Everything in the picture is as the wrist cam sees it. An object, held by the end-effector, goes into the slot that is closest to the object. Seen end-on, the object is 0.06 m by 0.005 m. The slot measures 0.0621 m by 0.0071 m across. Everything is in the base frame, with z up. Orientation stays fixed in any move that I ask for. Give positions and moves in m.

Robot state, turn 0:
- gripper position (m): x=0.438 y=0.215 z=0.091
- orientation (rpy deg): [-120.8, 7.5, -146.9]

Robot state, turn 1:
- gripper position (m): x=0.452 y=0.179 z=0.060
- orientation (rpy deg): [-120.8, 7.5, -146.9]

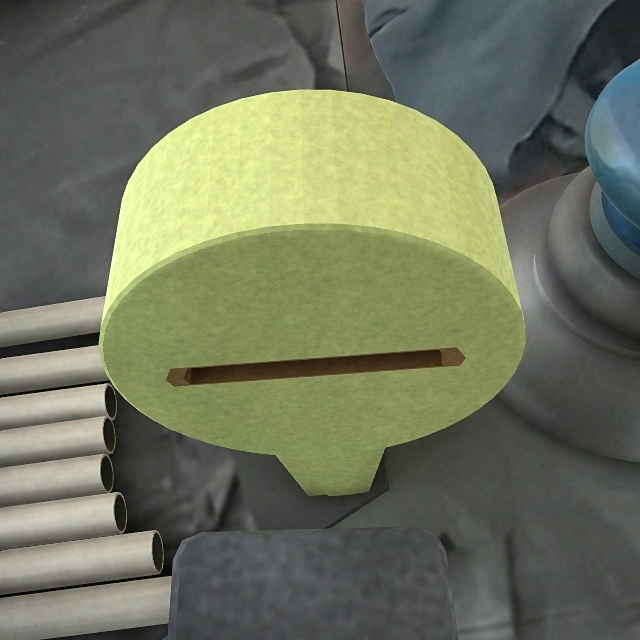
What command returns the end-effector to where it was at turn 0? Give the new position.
x=0.438 y=0.215 z=0.091
